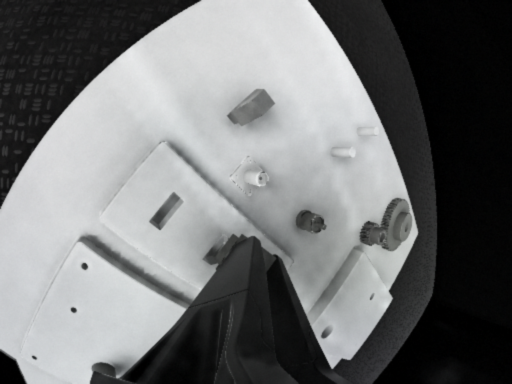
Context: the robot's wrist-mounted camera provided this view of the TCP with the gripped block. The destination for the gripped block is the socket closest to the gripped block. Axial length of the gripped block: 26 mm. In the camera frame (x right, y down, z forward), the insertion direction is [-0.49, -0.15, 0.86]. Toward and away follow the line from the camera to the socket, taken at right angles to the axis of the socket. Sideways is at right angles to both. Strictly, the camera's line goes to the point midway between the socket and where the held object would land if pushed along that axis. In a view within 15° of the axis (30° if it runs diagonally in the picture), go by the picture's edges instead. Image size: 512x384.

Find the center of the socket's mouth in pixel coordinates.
[219, 251]
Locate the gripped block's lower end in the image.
[228, 250]
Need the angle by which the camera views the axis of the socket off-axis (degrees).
31°
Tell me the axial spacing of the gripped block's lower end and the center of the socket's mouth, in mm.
11.6 mm
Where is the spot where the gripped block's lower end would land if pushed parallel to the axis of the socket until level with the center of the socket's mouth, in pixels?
[220, 242]
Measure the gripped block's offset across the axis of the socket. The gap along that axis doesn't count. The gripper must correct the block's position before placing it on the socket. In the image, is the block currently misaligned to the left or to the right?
To the right
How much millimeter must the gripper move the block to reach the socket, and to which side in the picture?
4.1 mm to the left
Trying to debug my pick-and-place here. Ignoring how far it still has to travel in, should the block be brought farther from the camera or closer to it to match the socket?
Farther
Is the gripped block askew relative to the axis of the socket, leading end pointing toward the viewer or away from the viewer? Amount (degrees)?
0°
